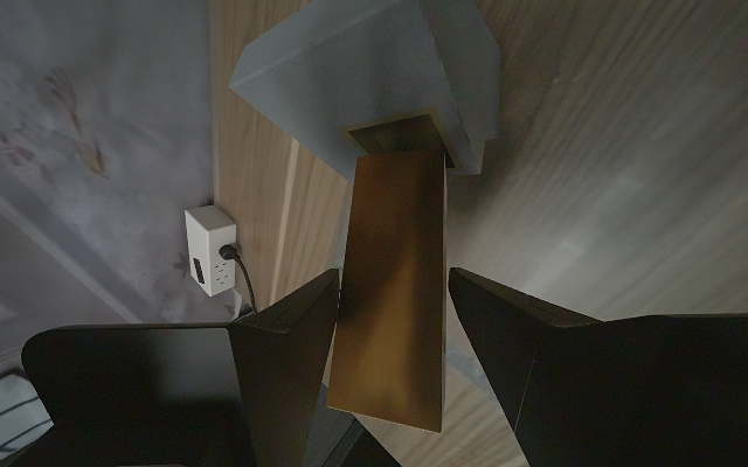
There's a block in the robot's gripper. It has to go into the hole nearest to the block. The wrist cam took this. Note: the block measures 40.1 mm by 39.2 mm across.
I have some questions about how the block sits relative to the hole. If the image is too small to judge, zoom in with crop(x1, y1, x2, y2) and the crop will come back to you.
crop(210, 17, 660, 467)
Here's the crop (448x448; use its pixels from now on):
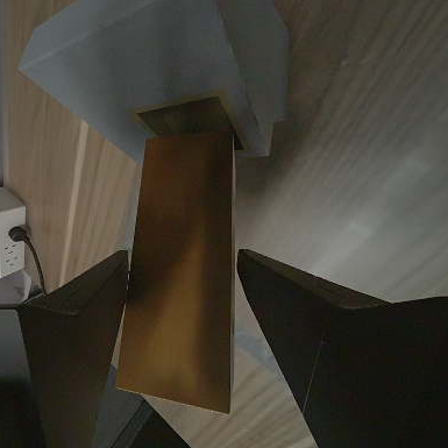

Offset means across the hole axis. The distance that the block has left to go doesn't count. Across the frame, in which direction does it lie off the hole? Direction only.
right

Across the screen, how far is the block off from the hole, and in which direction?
4 mm to the right
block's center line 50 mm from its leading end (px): (189, 250)

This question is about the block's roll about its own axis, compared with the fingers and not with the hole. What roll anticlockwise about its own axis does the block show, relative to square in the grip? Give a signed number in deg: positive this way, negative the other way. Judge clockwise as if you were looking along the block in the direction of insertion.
19

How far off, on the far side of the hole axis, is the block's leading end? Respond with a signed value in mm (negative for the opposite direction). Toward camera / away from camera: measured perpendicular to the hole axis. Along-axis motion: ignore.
9

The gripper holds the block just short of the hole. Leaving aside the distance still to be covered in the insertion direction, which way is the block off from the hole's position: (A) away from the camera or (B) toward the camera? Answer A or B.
A

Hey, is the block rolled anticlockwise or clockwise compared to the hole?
clockwise

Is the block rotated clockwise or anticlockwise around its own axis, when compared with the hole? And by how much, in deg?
clockwise, 14°

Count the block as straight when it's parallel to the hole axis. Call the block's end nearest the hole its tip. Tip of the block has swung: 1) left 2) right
1

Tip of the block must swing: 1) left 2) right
2
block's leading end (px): (194, 155)
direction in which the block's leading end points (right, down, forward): [0.09, -0.96, 0.28]
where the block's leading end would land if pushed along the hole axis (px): (197, 142)
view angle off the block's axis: 60°
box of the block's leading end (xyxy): [145, 128, 235, 174]

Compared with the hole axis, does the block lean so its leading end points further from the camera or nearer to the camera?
further

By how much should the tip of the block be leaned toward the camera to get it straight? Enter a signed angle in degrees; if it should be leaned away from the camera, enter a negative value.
3°
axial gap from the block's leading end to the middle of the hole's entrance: 8 mm
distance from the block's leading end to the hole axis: 10 mm
